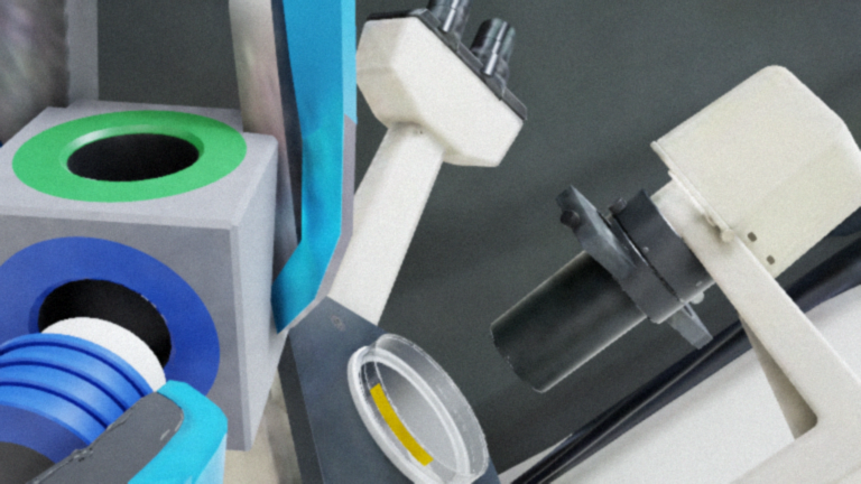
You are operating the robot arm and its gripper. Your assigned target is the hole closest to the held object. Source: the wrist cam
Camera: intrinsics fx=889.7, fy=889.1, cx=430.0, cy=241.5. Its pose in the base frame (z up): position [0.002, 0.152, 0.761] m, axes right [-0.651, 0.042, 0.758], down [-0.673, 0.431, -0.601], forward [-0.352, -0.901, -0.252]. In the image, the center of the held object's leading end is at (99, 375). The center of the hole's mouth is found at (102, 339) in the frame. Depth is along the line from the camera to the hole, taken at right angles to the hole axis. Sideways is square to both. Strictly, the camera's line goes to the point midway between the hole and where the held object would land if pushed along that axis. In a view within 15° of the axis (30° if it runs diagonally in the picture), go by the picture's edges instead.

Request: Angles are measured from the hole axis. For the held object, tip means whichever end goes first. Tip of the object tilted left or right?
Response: Right
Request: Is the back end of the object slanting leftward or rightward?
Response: It slants leftward.
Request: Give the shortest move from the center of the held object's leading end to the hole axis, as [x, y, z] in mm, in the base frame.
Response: [2.6, -0.5, -4.5]
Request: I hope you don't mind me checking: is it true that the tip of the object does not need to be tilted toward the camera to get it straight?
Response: No
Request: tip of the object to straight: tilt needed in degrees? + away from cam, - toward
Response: -2°
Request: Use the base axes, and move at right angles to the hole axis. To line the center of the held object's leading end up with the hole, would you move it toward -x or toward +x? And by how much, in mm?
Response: +x, 2.6 mm
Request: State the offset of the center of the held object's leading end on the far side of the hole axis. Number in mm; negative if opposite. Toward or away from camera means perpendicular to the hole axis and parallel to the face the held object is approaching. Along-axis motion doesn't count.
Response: -3.7
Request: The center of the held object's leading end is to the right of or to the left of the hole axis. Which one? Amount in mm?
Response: Right, 3.7 mm
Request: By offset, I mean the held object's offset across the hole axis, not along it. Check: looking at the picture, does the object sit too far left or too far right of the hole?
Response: Too far right
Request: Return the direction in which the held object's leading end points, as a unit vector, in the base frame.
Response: [-0.07, -0.99, 0.10]
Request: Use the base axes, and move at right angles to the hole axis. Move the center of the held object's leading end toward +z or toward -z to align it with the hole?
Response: -z
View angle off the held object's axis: 42°
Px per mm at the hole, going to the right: 4.2
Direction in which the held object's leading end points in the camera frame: [0.08, -0.44, 0.90]
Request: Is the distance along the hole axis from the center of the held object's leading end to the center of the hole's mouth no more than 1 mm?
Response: No
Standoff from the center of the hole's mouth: 15.3 mm
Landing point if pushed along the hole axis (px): (122, 336)
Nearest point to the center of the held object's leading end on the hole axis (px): (78, 378)
